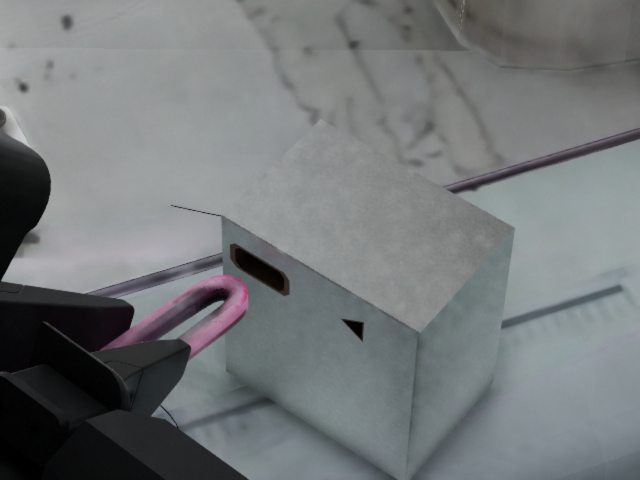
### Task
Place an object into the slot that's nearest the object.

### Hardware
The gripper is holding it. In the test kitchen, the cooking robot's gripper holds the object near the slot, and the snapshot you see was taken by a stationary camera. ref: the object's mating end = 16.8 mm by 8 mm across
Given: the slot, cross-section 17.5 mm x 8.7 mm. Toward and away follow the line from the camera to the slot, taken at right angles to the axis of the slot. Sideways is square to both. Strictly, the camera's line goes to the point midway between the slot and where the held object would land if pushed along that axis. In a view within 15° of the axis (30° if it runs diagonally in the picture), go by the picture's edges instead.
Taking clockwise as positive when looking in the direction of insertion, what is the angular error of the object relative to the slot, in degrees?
-5°
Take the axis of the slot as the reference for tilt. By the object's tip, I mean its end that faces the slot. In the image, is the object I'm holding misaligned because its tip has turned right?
Yes
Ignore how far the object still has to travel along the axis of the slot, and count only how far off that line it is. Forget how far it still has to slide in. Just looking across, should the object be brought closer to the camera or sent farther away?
farther away
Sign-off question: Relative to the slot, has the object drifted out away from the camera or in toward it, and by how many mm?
In toward the camera, 1 mm
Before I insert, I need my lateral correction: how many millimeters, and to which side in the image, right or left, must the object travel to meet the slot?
1 mm, right
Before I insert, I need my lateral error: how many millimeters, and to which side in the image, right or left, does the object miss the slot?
1 mm, left
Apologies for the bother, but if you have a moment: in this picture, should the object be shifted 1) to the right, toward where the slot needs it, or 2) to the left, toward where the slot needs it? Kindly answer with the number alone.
1
